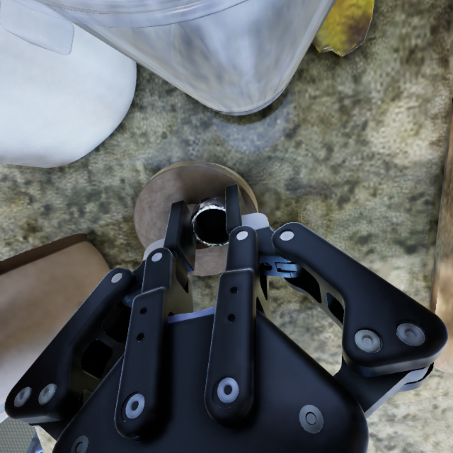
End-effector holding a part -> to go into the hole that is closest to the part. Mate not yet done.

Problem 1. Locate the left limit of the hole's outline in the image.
(170, 221)
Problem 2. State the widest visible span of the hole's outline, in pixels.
53
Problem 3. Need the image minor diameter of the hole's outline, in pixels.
44
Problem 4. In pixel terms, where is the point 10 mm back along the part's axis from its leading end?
(214, 226)
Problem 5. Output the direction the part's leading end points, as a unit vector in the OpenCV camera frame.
[0.01, -0.54, 0.84]
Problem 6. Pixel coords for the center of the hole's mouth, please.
(195, 227)
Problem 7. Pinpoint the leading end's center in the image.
(215, 217)
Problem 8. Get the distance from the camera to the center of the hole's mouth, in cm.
16.5 cm
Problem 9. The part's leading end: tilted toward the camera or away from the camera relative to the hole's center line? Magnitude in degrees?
2° toward
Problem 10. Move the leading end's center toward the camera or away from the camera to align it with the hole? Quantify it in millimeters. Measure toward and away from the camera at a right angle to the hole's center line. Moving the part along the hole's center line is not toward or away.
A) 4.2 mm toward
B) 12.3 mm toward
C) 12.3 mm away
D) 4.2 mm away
C
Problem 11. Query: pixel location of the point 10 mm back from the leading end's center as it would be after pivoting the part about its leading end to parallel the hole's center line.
(213, 225)
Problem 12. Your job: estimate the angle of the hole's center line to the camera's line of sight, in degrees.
32
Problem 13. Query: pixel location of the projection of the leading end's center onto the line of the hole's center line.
(195, 229)
